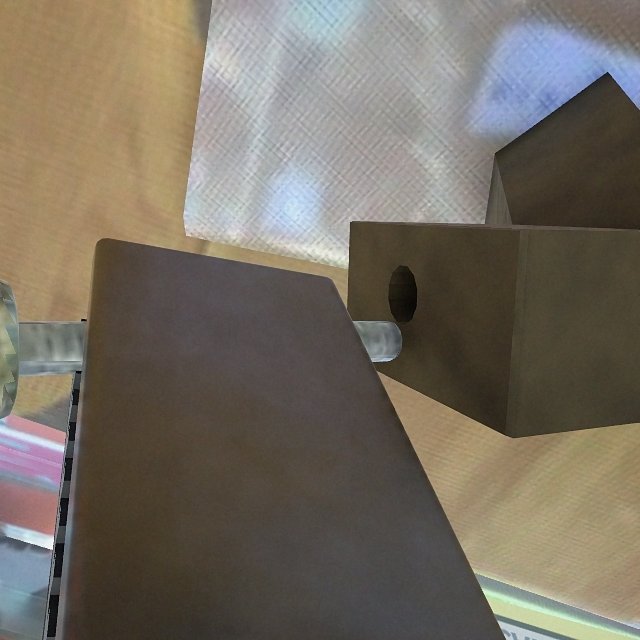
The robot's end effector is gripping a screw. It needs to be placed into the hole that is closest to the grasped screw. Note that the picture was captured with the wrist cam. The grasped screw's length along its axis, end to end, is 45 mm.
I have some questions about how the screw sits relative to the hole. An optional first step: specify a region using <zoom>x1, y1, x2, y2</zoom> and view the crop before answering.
<zoom>290, 190, 570, 470</zoom>
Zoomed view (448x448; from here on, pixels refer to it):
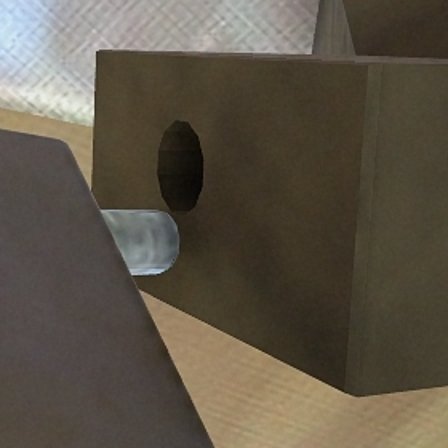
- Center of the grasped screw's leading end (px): [163, 241]
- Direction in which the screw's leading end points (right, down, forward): [0.85, 0.00, 0.53]
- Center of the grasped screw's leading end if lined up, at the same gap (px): [158, 168]
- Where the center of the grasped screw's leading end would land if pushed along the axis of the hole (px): [184, 240]

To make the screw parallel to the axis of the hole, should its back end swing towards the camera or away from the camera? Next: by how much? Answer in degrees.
9.8° away

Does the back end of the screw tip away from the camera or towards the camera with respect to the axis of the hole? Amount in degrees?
9.8° towards

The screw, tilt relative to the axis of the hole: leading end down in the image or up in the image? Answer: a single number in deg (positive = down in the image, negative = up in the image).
2.0
